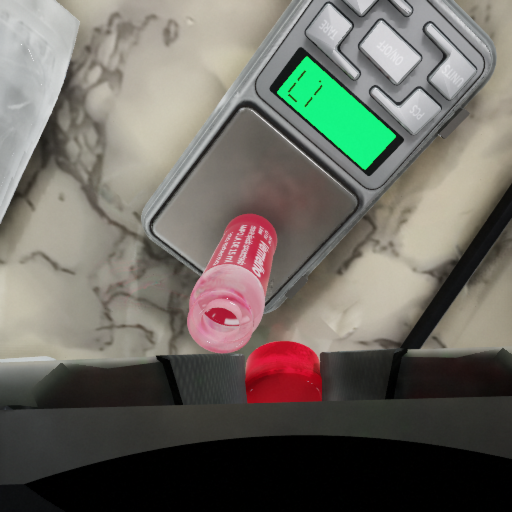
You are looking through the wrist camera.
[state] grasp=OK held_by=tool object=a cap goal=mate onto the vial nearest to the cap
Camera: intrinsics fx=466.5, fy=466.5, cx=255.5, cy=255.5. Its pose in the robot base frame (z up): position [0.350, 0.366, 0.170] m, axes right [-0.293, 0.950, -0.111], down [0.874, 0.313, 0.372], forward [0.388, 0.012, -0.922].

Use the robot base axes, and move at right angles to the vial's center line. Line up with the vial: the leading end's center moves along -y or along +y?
-y
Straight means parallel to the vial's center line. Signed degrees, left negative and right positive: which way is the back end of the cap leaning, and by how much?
+9°
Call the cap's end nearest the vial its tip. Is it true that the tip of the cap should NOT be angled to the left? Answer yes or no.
yes
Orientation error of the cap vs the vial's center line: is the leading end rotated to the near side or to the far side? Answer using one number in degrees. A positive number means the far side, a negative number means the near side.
-14
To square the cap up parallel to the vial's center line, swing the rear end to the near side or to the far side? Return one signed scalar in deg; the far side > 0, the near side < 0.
-14
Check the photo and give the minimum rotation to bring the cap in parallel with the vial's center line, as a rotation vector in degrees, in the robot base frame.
[10, -13, 0]
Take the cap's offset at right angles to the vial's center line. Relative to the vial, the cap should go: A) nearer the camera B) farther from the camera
A
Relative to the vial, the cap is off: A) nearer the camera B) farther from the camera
B
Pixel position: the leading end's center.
[282, 364]
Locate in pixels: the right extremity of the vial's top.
[252, 334]
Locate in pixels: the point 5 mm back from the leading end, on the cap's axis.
[283, 383]
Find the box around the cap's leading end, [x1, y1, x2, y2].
[245, 339, 319, 387]
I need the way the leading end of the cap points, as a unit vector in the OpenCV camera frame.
[0.01, -0.61, 0.79]
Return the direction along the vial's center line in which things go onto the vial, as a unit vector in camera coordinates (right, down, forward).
[0.11, -0.37, 0.92]
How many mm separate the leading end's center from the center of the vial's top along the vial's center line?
7.2 mm
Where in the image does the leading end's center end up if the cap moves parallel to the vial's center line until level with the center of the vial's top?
[284, 346]
